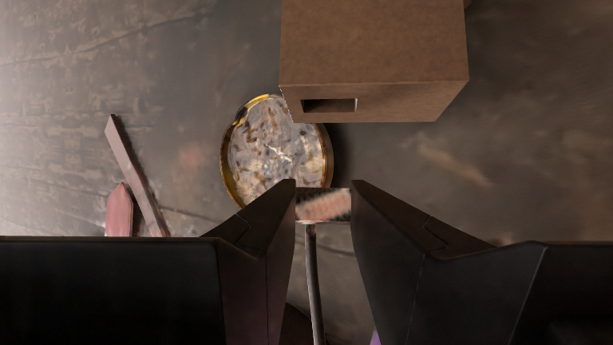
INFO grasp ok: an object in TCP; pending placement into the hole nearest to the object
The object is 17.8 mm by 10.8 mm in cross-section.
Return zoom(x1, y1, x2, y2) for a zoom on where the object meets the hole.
zoom(140, 15, 470, 345)
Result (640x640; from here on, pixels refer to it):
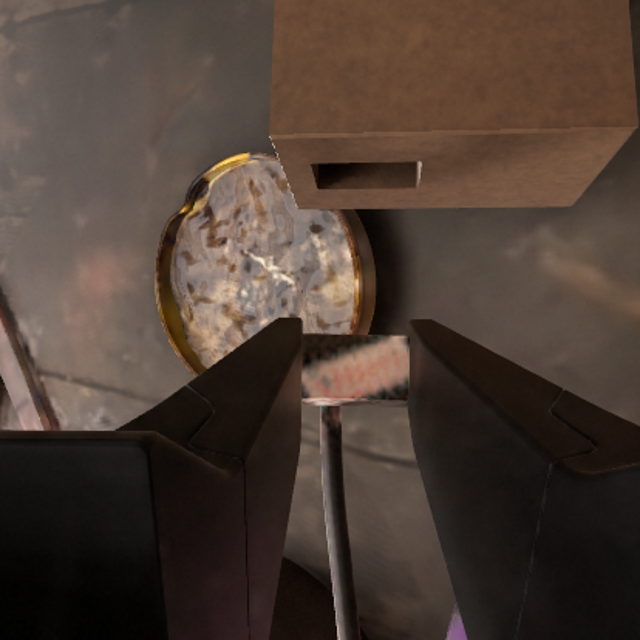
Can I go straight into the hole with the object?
No. Tilt the object's rear end 3.9° to the far side, pivoting on its leading end. Move the object 2 mm right and 2 mm to the far side. Then slide it straight in.
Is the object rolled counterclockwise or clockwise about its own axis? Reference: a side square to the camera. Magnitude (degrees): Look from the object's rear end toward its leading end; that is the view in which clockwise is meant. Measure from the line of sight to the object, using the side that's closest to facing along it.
Counterclockwise, 2.9°
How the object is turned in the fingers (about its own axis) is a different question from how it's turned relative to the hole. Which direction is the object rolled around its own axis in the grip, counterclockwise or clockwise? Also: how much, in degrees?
Counterclockwise, 7.2°
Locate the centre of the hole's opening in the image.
[366, 176]
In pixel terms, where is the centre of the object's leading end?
[354, 340]
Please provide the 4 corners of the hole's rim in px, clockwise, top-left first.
[310, 163], [422, 161], [418, 188], [317, 189]
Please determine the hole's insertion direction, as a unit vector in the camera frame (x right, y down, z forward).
[0.02, -0.98, 0.19]
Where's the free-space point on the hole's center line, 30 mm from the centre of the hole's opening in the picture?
[365, 342]
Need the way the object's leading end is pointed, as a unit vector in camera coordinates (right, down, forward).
[0.04, -0.97, 0.26]
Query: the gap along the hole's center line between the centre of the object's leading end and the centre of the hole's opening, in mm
30 mm
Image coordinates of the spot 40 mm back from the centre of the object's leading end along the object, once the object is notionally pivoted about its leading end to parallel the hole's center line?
[351, 597]
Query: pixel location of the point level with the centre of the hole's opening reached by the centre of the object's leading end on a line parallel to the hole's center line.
[356, 171]
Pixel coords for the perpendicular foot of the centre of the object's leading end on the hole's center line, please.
[365, 342]
